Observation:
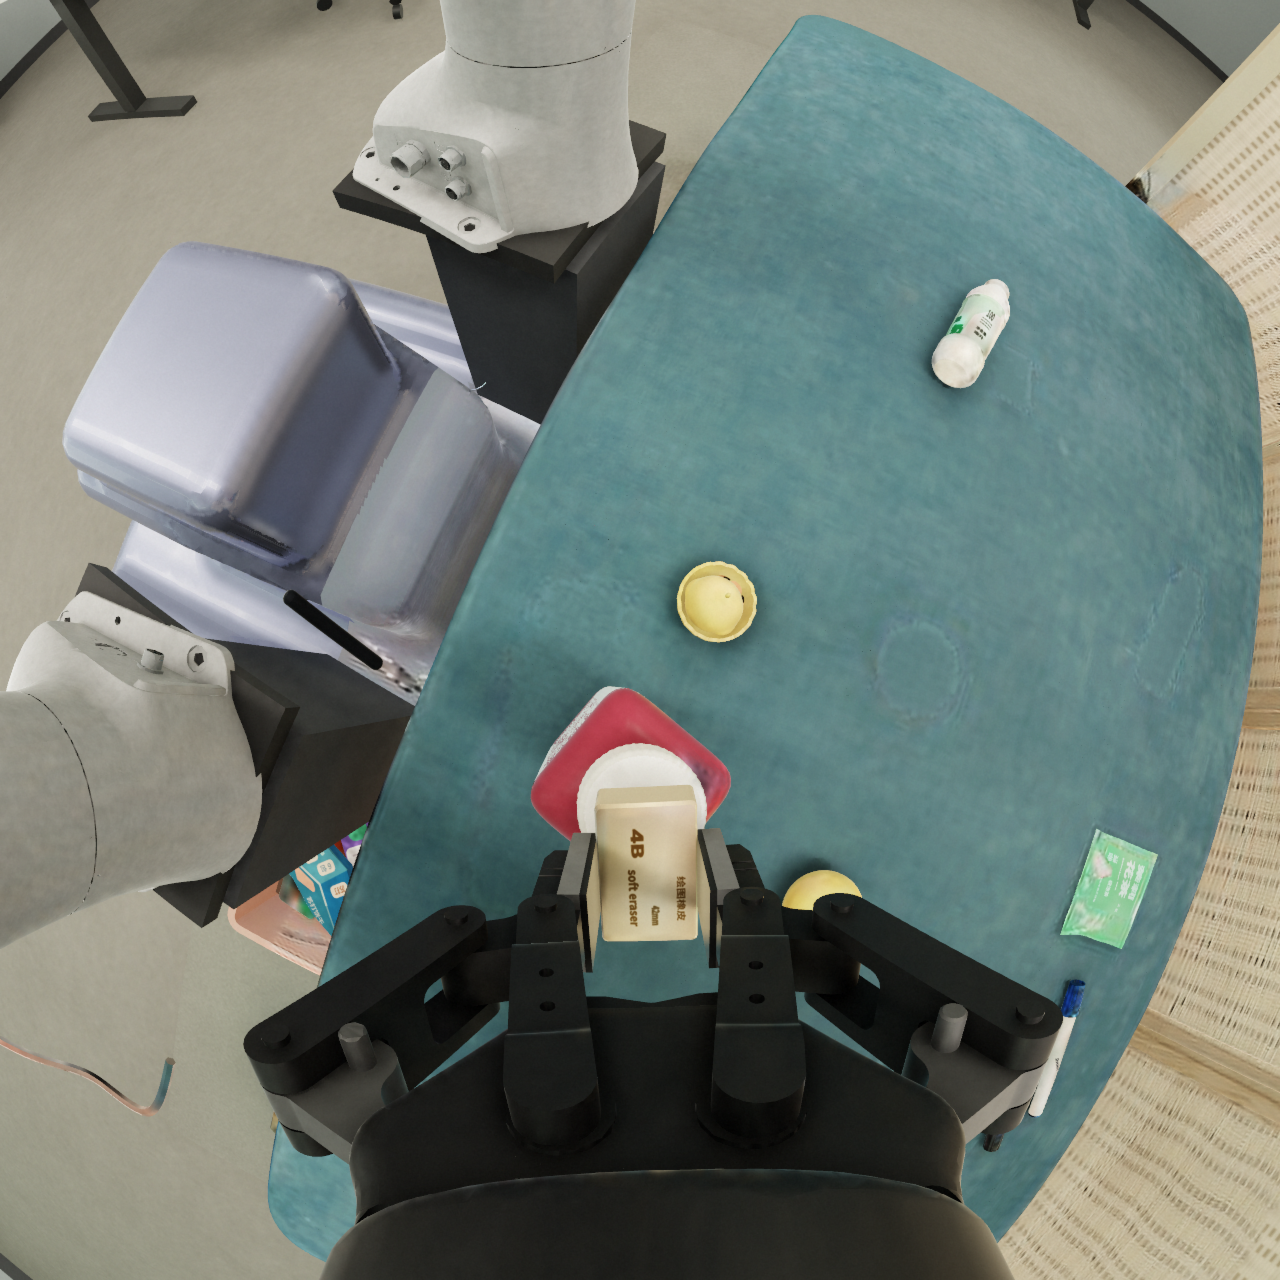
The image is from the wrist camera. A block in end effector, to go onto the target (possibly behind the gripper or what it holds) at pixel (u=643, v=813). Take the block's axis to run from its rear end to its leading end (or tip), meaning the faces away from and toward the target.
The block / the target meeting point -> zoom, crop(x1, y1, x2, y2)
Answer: crop(510, 650, 860, 1000)
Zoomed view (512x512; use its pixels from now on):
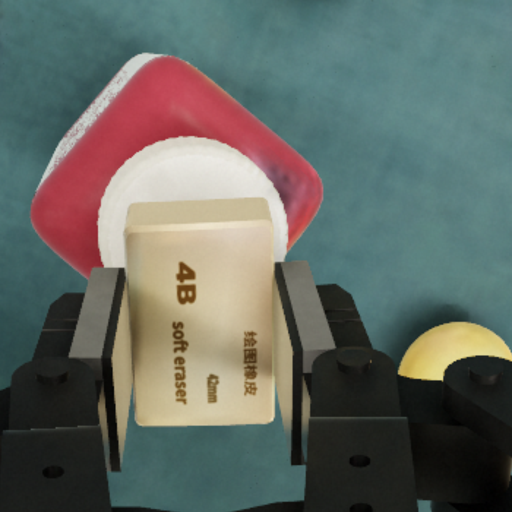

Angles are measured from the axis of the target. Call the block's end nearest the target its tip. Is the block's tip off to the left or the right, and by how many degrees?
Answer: The right, 5°

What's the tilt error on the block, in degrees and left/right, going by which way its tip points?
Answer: 5° right

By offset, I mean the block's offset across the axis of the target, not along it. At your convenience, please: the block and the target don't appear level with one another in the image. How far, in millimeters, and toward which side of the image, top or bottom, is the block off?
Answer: Toward the bottom, 10 mm

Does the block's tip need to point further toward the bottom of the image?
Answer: Yes

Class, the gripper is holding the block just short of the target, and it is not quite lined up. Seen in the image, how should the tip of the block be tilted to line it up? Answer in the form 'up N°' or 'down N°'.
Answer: down 11°

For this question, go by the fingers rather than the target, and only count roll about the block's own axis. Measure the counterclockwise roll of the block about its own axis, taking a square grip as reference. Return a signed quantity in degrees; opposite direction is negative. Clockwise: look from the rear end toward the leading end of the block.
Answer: 0

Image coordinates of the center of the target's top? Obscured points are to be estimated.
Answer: (195, 239)

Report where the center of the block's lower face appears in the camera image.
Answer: (201, 302)

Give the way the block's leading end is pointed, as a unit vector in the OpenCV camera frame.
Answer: [0.00, -0.12, 0.99]

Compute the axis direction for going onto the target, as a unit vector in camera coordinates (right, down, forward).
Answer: [-0.09, 0.07, 0.99]

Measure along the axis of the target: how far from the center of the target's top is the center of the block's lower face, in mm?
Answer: Unclear when looking along the axis: roughly 5 to 25 mm. A side view would help.

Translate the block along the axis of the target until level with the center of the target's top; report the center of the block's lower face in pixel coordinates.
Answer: (195, 287)

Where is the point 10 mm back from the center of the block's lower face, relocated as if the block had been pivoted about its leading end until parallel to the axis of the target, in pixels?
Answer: (206, 316)
